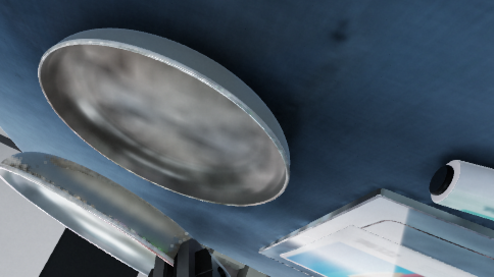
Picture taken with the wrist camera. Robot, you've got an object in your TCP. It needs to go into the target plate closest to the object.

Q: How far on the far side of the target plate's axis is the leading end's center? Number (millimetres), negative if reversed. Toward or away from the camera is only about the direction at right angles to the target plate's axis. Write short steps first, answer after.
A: Leading end at [122, 213], target plate at [155, 144]
Gap along the axis ≈ 36.8 mm
Pushed straight in, it lands at [150, 159]
Its miss has a component of 15.5 px to the far side
Scale that way ≈ 0.64 px/mm
Offset = 15.5 / 0.64 = 24.2 mm
Final answer: 24.2
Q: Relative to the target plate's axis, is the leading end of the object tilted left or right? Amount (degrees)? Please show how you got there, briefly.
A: Leading end at [122, 213]
10 mm back along its center line: [113, 228]
If it were straight, that would be at [114, 229]
The difference has a component of 1.6 px left
At about 1.78 px/mm, that's 1.6 / 1.78 = 0.9 mm
Its tail end leans asin(0.9 / 10) = 5° that way, so its leading end points right
Final answer: 5° right
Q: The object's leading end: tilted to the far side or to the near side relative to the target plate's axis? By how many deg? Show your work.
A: If it were straight, the object would be seen about 81° from end-on
It's seen about 79° from end-on
Its tail end leans 81 - 79 = 2° to the near side, so its leading end points to the far side
Final answer: 2° to the far side
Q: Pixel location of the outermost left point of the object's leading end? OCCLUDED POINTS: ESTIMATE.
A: [38, 161]
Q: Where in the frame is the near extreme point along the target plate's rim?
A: [190, 74]
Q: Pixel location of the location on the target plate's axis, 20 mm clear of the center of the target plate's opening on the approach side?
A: [139, 176]
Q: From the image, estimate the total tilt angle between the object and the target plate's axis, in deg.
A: 5
